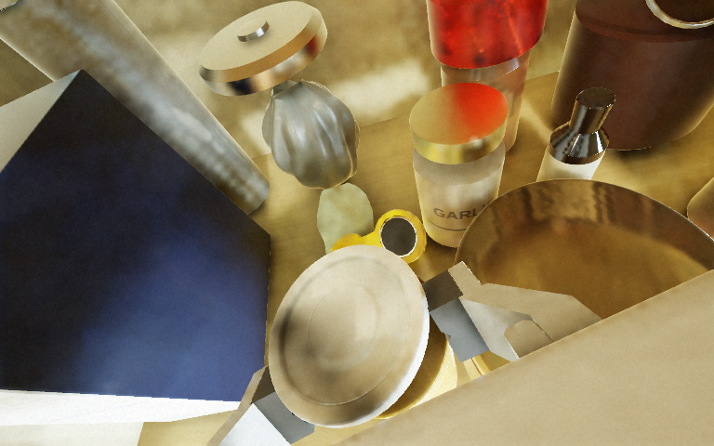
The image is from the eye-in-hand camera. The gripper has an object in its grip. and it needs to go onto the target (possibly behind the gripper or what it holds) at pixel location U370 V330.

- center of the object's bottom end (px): [346, 324]
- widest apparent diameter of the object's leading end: 184 px
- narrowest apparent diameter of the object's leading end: 144 px
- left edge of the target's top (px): [301, 335]
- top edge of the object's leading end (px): [351, 253]
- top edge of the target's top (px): [368, 262]
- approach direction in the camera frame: [0.30, 0.52, 0.80]
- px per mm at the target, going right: 3.0
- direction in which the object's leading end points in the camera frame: [0.47, 0.58, 0.67]
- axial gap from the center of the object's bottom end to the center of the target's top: 13.8 mm
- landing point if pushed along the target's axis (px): [359, 335]

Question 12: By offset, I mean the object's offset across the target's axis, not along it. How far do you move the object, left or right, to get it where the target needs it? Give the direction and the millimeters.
3.5 mm right

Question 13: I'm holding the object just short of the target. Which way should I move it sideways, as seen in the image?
Right.

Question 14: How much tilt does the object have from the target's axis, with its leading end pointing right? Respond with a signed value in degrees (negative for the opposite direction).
11.1

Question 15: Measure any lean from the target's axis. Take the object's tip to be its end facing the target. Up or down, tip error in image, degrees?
Down 6.8°

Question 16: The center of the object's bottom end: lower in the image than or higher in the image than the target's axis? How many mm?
lower, 1.4 mm
